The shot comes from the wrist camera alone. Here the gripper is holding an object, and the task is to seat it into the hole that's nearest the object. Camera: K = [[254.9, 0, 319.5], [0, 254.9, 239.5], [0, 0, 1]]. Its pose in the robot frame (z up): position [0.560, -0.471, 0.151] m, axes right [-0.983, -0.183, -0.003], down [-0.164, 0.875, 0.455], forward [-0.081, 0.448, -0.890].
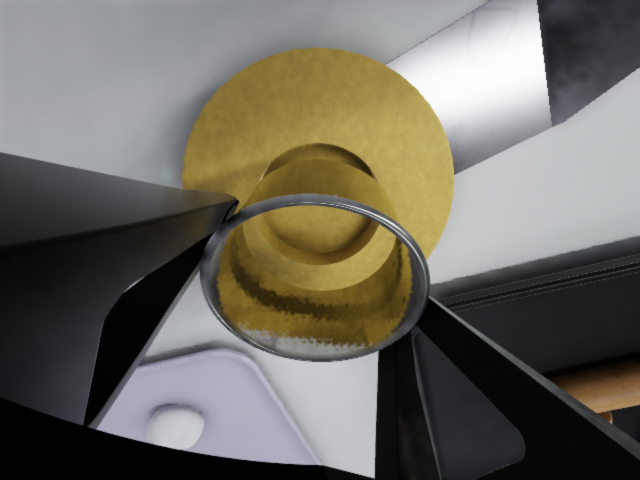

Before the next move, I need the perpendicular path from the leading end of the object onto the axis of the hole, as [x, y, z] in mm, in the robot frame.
[0.8, -0.9, 0.0]
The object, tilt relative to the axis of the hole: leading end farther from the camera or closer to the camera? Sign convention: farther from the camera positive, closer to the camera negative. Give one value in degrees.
-7
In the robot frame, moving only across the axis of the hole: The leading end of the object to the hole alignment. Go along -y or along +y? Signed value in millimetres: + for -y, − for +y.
1
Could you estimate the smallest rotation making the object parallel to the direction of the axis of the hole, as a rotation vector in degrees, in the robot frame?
[8, -1, 0]
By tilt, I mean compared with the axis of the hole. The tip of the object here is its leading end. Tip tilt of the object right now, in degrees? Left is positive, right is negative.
-2°
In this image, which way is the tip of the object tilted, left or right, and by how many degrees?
Right, 2 degrees
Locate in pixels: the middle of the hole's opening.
x=318, y=211
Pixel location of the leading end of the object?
x=318, y=236
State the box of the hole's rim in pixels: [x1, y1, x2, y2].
[253, 143, 382, 265]
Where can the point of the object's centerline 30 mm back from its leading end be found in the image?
x=314, y=287
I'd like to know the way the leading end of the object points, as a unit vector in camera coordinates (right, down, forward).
[0.05, -0.57, 0.82]
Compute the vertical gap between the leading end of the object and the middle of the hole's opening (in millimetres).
28 mm
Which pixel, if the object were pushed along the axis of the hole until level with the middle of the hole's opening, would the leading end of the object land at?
x=319, y=213
